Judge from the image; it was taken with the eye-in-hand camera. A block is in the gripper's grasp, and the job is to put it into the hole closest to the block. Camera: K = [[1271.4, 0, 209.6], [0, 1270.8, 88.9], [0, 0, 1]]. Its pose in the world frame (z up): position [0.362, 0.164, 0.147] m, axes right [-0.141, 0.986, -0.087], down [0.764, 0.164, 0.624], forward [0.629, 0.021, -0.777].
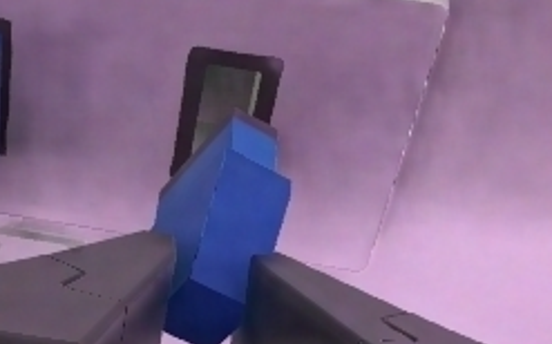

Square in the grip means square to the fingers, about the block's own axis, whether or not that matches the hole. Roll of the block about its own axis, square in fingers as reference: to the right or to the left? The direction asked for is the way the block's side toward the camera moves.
Right
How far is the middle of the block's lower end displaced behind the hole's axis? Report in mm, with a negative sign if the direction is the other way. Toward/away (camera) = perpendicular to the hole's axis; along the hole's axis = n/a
-1.8
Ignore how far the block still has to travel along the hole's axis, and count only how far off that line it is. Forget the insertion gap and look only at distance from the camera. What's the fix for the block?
Move it away from the camera.
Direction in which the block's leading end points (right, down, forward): [0.08, -0.64, 0.77]
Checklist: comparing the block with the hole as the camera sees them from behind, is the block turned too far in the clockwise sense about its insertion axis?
Yes
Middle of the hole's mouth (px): (223, 123)
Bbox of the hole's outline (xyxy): [187, 63, 263, 179]
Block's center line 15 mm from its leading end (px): (208, 246)
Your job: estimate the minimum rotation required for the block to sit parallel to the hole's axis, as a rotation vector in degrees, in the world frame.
[1, -1, 0]
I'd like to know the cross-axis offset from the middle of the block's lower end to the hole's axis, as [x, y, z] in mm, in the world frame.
[1.8, 0.3, 0.0]
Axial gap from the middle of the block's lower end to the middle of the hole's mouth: 9.8 mm
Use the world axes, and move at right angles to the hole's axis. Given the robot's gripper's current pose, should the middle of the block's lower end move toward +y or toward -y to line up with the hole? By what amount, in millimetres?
0.3 mm +y
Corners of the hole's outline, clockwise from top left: (206, 63), (263, 72), (240, 179), (187, 170)
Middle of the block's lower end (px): (217, 161)
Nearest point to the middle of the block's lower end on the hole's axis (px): (217, 171)
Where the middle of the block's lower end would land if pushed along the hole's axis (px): (223, 113)
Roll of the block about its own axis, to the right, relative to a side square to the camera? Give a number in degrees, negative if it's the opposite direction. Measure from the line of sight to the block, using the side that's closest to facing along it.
28.0
